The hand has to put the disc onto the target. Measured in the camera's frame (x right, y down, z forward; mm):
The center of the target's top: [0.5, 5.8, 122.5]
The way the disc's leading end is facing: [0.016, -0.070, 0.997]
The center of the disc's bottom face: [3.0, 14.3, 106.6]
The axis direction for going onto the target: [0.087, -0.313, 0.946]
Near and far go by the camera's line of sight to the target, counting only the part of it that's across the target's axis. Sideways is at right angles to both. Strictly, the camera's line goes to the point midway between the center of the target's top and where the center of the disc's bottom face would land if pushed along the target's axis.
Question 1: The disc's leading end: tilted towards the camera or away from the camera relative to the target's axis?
away
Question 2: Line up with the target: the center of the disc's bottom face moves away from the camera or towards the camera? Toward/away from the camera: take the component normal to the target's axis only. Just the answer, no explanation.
towards
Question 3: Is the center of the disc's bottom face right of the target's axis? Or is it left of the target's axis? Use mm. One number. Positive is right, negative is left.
5
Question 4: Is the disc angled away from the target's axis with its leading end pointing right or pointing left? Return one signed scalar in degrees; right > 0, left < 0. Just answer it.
-2
